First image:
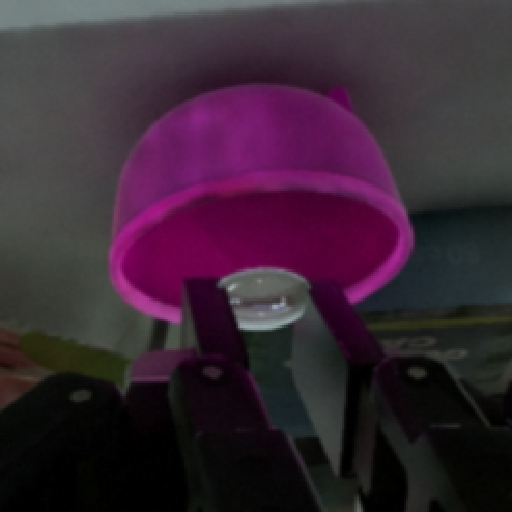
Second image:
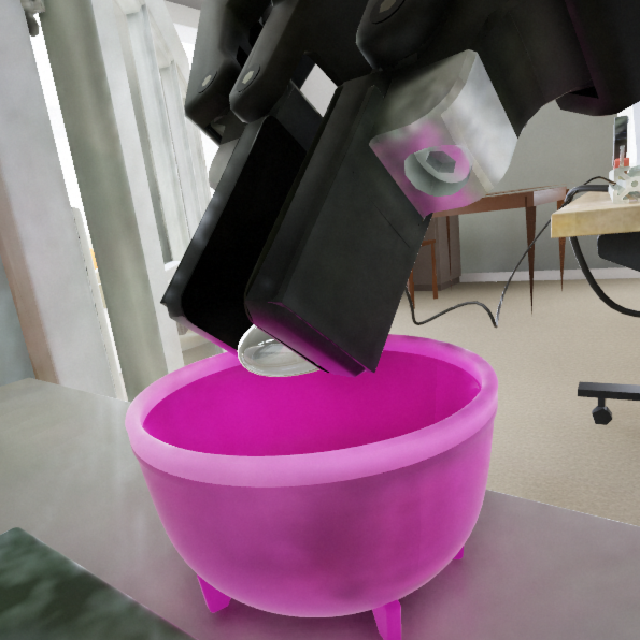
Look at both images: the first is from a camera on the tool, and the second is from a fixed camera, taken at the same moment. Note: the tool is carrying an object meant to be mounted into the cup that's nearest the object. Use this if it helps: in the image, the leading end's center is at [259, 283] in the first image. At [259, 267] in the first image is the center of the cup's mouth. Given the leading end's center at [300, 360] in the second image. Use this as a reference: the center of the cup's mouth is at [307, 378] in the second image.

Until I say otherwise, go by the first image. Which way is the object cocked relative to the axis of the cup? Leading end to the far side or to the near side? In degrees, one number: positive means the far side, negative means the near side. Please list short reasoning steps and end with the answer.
Leading end at [259, 283]
10 mm back along its center line: [263, 332]
If it were straight, that would be at [264, 330]
The difference has a component of 1.3 px to the far side
At about 2.1 px/mm, that's 1.3 / 2.1 = 0.6 mm
Its tail end leans asin(0.6 / 10) = 3° that way, so its leading end points to the near side
Final answer: -3
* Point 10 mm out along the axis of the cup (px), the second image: [299, 319]
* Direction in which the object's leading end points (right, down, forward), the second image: [0.19, 0.94, 0.29]
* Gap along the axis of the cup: 3.3 mm
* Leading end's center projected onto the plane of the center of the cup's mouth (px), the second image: [303, 379]
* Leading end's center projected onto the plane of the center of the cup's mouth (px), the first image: [257, 268]
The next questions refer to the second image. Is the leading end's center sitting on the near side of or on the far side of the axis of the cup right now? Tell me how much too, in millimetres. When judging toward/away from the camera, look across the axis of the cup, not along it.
0.1 mm to the near side
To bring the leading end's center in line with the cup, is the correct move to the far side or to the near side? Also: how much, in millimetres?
0.1 mm to the far side
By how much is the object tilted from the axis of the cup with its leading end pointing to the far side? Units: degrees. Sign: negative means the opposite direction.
2
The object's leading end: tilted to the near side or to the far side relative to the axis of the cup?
Far side
